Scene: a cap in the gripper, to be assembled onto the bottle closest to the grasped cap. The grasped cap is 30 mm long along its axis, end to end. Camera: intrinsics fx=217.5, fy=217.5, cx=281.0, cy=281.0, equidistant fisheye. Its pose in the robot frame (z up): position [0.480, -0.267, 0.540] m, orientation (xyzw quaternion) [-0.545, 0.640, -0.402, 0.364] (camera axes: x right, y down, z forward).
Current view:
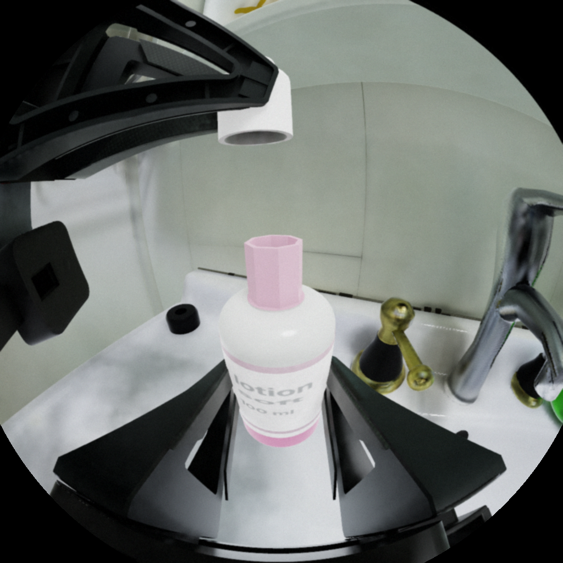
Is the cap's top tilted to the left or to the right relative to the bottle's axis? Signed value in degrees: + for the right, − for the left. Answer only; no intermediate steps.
-1

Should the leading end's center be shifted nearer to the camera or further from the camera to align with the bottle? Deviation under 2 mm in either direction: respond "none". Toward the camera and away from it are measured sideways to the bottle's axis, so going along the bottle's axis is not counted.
nearer

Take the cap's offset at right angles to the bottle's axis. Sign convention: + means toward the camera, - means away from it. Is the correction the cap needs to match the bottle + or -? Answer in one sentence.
The correction is +.

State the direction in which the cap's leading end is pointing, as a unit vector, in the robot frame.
[0.01, -0.01, -1.00]

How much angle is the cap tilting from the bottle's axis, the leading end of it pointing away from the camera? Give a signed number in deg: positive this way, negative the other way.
1

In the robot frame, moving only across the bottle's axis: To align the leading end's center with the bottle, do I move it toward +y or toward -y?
-y

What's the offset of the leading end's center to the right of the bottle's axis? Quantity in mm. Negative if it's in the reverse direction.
-4

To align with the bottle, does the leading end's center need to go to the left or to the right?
right
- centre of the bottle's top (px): (273, 240)
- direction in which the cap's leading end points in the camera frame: [0.04, 0.90, 0.43]
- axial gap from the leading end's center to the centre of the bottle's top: 33 mm
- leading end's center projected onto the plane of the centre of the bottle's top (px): (259, 237)
